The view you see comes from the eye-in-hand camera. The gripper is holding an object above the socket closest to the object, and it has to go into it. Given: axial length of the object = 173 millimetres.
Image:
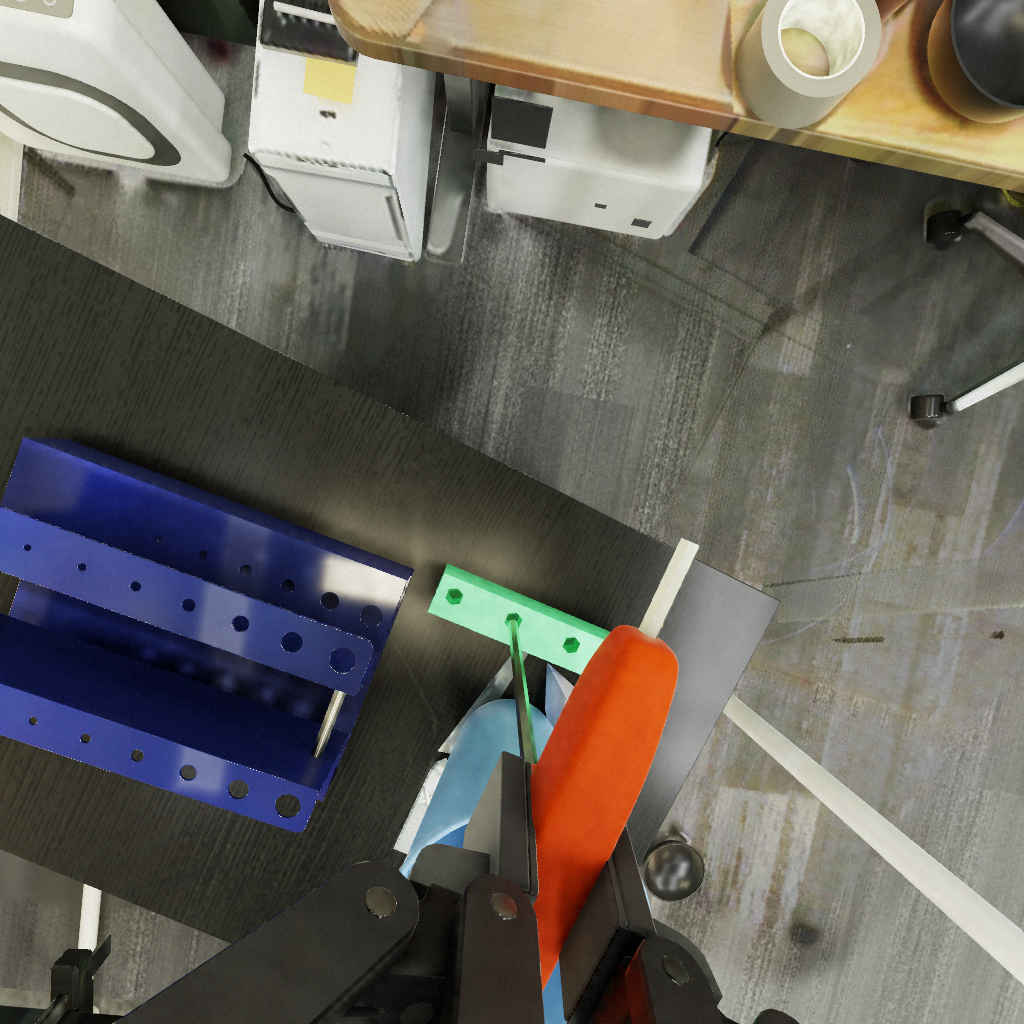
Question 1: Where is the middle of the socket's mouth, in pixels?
[513, 621]
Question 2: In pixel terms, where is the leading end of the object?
[512, 623]
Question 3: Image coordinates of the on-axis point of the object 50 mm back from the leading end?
[519, 656]
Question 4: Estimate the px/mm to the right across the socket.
2.0
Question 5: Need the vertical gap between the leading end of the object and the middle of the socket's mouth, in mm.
15 mm
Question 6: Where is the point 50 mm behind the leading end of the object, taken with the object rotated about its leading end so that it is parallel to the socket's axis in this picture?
[518, 660]
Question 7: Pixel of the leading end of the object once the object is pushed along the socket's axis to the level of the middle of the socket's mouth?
[511, 614]
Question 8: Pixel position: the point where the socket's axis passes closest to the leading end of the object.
[514, 629]
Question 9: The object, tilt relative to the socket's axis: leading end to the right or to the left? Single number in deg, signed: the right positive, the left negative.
-1
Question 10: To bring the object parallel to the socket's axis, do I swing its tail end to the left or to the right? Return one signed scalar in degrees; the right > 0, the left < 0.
-1
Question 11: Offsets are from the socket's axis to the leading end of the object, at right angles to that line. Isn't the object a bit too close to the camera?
Yes
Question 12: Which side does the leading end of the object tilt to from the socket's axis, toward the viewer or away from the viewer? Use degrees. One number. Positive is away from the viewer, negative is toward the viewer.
2
